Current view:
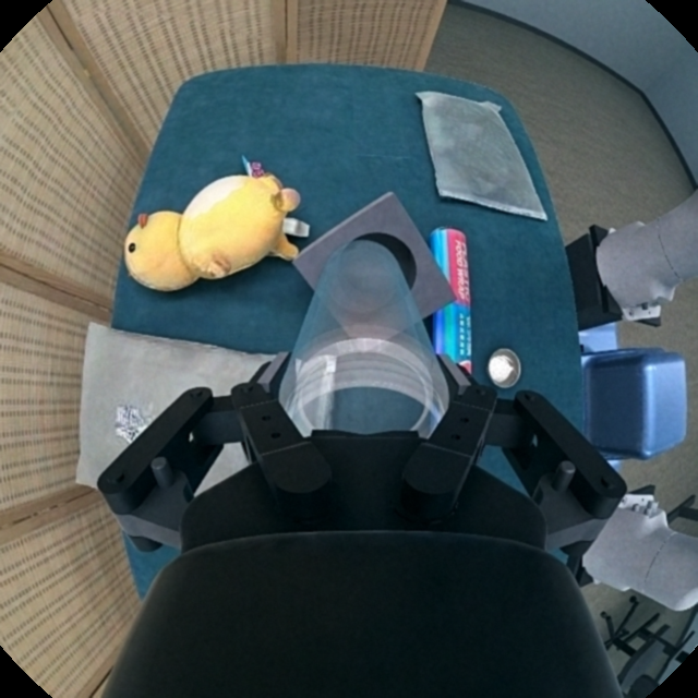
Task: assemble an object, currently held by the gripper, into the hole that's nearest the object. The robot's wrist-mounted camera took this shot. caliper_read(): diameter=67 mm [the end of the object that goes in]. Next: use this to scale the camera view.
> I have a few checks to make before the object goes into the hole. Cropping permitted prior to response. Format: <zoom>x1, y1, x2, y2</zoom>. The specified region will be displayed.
<zoom>190, 150, 490, 450</zoom>
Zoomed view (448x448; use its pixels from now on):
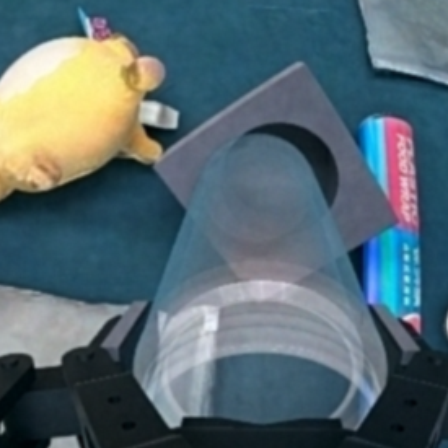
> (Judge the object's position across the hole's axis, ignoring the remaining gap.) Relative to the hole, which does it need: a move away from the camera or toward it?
toward
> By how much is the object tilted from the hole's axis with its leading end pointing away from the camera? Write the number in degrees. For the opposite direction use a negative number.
-1
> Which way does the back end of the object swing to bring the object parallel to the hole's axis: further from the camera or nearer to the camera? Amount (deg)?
1 degree nearer
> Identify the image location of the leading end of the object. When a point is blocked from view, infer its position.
(257, 188)
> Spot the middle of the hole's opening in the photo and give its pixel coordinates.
(279, 181)
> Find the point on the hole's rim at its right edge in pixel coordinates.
(338, 178)
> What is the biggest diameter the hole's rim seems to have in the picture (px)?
119
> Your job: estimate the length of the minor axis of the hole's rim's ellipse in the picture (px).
113
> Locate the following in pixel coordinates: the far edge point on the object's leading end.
(261, 240)
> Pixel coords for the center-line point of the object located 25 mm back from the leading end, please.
(257, 202)
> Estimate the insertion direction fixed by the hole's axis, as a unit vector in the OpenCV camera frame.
[0.04, -0.49, 0.87]
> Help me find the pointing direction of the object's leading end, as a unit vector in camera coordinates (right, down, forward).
[0.03, -0.51, 0.86]
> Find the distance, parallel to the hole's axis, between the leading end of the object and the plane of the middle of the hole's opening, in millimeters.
Can't tell exactly from this far: about 0 to 18 mm. A closer look would help.
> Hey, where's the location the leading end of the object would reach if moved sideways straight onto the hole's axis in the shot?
(279, 183)
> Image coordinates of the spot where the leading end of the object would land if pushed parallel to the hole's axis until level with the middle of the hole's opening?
(257, 186)
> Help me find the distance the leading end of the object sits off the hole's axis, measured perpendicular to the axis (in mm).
13.4
